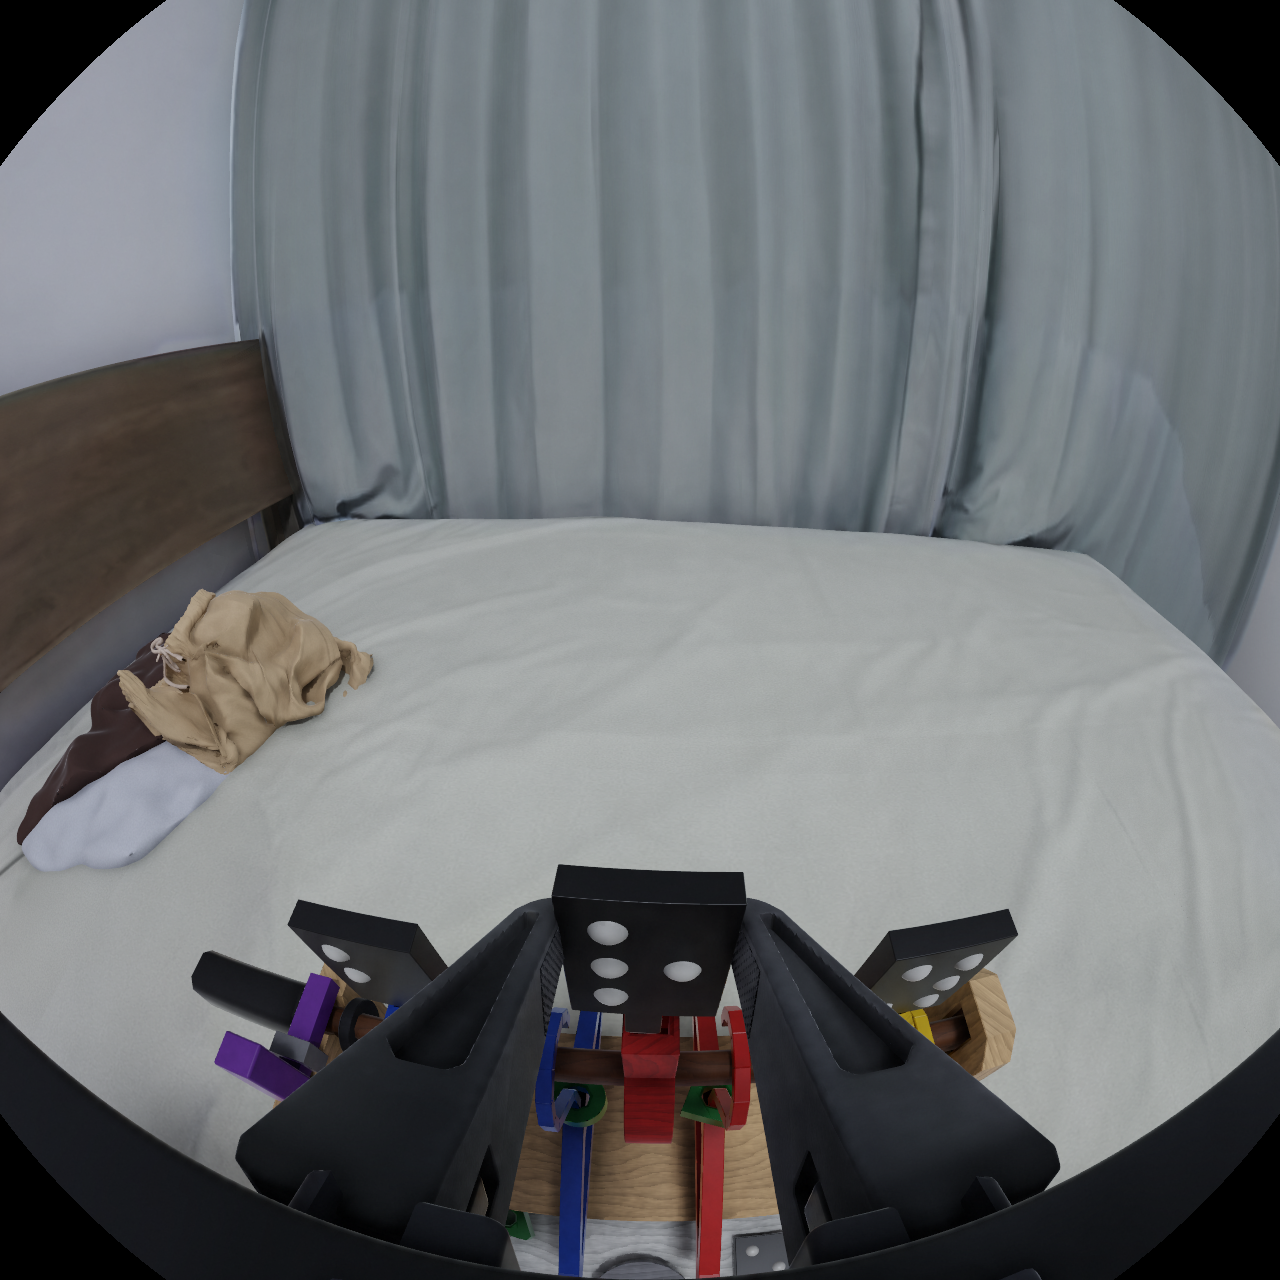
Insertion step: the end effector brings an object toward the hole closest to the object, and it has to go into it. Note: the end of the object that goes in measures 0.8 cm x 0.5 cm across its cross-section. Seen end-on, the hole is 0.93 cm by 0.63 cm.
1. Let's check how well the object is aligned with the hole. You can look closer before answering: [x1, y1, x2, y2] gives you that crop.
[590, 980, 710, 1100]
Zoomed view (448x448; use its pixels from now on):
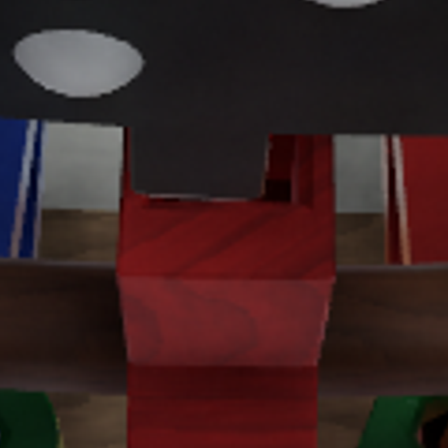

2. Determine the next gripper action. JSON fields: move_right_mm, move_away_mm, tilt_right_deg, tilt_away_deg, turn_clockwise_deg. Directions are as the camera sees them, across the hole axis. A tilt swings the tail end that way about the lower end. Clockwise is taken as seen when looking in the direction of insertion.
{"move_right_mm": 1.9, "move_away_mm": 4.4, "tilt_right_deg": -1, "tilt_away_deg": -4, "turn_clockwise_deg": -1}

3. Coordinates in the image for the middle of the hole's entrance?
[228, 157]

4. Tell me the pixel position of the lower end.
[197, 178]

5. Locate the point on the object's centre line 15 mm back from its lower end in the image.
[203, 80]

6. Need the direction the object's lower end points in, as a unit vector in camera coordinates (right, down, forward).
[-0.01, 0.90, 0.44]

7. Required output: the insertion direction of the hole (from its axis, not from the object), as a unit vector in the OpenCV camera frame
[0.01, 0.86, 0.50]

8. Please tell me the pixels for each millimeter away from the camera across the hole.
13.2

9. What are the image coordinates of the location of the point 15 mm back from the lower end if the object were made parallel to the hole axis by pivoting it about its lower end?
[196, 96]

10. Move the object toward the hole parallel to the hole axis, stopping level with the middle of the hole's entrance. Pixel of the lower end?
[198, 215]
